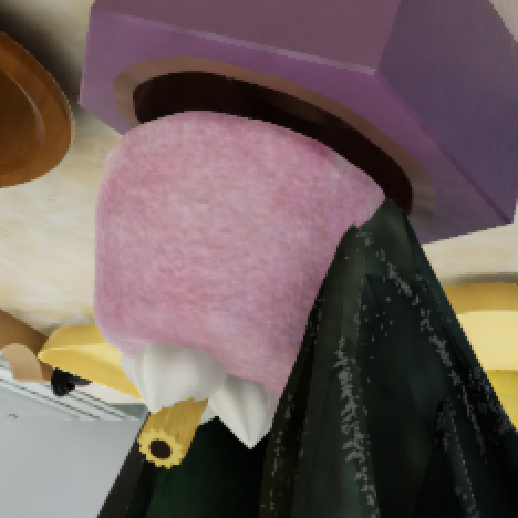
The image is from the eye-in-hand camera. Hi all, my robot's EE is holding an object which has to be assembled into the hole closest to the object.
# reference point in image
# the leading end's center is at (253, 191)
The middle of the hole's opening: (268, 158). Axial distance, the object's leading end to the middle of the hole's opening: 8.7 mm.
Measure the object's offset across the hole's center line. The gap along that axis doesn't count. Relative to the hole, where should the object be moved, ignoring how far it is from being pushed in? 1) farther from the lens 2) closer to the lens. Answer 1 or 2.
1

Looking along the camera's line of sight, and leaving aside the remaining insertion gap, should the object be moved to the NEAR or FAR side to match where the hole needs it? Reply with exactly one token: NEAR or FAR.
FAR

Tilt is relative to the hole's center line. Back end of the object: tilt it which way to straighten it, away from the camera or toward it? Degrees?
Away from the camera, 9°

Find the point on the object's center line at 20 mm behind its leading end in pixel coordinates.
(224, 292)

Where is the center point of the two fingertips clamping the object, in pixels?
(324, 250)

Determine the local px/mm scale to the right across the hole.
4.9

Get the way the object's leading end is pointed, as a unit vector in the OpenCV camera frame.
[0.23, -0.78, 0.57]

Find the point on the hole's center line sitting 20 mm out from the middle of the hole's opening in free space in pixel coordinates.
(230, 250)

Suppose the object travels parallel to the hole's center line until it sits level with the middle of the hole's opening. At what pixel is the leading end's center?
(269, 152)
